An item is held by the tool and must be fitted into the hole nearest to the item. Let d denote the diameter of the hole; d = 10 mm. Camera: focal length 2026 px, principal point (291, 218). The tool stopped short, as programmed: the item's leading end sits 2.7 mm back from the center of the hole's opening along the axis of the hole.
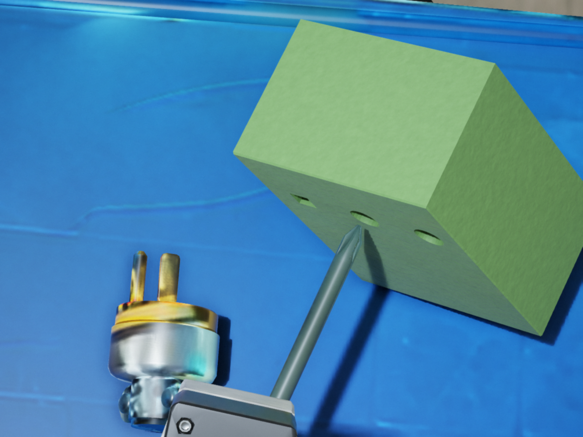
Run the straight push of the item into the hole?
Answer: Yes. It's lined up and straight, so guide it straight in.
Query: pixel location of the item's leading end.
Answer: (359, 225)
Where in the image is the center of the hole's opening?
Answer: (364, 218)
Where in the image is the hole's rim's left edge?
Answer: (350, 211)
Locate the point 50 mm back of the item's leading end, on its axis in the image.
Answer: (292, 370)
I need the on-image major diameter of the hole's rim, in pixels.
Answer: 32 px
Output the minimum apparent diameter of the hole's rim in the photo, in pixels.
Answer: 8 px
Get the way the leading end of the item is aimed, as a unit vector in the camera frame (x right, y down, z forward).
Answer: [0.41, -0.88, 0.23]
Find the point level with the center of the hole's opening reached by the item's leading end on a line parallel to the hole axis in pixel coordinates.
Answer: (363, 217)
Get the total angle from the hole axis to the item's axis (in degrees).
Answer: 1°
